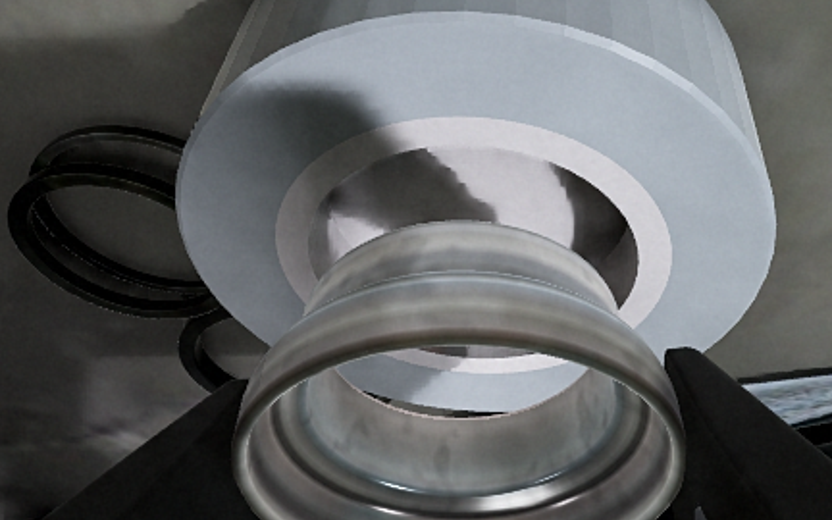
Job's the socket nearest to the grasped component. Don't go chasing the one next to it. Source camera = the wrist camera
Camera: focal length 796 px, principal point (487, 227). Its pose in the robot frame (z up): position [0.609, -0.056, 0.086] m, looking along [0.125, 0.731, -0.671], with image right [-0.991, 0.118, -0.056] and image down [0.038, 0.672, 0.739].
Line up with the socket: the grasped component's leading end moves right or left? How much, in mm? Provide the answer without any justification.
0 mm
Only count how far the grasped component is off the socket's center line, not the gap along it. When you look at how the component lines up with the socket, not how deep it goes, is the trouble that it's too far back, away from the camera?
No
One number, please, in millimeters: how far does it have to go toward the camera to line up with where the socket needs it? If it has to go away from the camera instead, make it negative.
-5 mm
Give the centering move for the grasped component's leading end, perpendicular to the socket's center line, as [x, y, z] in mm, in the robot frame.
[0.5, 5.3, 0.0]
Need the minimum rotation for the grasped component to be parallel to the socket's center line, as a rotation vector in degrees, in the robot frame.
[-5, 5, 0]
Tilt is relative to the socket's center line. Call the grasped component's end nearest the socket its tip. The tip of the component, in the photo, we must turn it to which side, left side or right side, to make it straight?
right
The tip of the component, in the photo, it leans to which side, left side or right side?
left
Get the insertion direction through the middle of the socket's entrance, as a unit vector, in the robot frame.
[0.00, 0.00, -1.00]
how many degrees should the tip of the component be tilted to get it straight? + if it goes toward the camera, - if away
+6°
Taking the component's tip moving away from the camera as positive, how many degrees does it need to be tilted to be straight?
-6°
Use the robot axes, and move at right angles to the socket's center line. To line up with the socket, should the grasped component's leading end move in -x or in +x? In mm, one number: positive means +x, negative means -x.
1
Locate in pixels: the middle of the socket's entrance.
(472, 268)
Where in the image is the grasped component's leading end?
(462, 334)
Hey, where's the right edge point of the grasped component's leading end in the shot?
(616, 340)
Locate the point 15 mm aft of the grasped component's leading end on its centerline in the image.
(461, 457)
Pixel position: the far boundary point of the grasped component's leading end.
(455, 424)
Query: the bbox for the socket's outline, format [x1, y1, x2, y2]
[308, 145, 637, 358]
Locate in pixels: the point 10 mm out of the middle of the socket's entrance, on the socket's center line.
(466, 334)
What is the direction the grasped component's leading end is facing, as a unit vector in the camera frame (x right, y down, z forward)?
[-0.02, -0.67, 0.74]
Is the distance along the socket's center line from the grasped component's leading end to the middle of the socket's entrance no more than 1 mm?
No
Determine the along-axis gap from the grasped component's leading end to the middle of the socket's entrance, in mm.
14 mm
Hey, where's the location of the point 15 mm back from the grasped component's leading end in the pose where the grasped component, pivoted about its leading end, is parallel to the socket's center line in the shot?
(449, 464)
